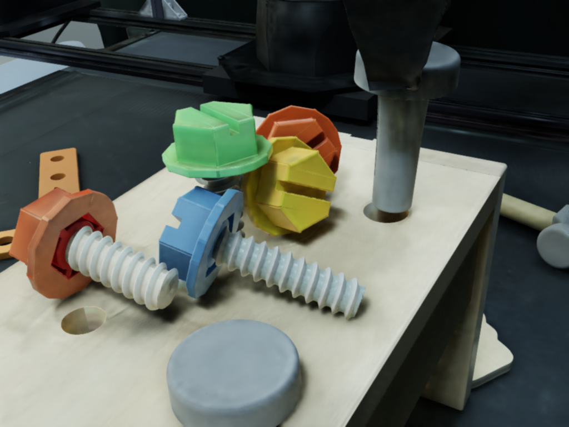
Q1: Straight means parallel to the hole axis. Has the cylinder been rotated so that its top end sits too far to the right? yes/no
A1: yes
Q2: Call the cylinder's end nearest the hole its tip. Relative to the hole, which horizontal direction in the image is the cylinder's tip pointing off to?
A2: Left
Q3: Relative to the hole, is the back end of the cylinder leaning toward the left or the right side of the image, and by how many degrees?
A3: Toward the right side, 2.9 degrees
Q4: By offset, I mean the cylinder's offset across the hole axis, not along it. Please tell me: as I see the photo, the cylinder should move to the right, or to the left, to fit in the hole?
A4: To the left
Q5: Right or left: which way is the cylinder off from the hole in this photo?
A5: It's off to the right.
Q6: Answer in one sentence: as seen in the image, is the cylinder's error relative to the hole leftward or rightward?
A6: Its error is rightward.
